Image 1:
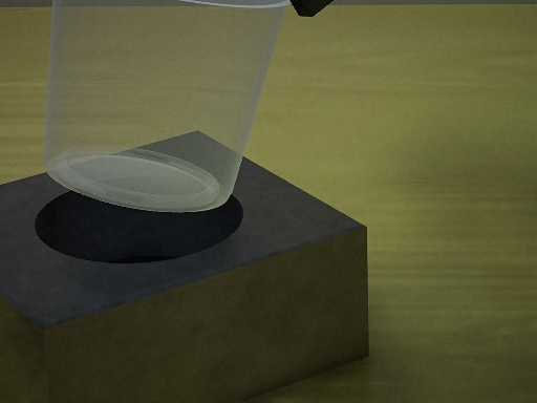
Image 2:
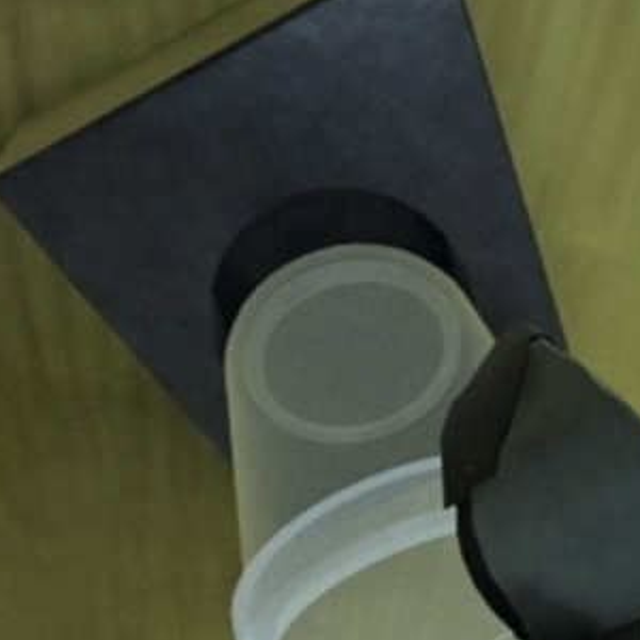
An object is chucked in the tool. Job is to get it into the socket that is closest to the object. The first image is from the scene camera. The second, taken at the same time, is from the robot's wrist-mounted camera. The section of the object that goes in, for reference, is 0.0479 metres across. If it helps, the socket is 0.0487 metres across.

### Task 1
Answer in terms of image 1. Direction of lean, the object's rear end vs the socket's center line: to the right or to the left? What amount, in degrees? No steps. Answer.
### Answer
13° right
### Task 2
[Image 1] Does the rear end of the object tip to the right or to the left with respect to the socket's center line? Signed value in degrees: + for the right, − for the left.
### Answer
13
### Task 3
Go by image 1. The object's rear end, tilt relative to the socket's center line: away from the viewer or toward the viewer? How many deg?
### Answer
6° away
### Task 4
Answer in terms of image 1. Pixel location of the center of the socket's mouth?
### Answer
(139, 217)
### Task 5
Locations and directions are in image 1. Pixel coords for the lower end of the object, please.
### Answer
(136, 183)
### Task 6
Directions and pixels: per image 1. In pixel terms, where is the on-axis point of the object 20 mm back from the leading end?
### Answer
(151, 101)
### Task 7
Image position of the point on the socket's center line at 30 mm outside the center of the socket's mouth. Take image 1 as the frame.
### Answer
(131, 97)
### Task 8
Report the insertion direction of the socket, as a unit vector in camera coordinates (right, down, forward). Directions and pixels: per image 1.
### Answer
[0.03, 0.91, 0.41]
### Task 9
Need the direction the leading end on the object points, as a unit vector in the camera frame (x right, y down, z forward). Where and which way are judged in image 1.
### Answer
[-0.19, 0.94, 0.28]
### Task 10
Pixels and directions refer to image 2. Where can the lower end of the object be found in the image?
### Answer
(354, 355)
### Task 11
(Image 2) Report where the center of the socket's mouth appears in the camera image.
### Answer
(350, 333)
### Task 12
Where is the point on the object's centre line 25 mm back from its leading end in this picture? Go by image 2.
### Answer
(391, 460)
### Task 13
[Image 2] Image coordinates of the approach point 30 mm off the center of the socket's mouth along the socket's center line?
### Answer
(375, 420)
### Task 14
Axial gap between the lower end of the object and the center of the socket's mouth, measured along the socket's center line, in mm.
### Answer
8.8 mm
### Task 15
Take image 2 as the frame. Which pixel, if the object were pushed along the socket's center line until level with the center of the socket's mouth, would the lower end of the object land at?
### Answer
(348, 332)
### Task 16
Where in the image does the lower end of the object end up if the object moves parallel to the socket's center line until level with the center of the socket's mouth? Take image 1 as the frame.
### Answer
(138, 218)
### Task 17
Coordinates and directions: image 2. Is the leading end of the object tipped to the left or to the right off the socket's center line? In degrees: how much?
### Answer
3° left
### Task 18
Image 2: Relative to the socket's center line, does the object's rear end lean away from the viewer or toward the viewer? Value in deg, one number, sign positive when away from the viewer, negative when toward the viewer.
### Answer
14
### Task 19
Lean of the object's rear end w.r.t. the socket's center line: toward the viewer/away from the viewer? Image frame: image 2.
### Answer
away
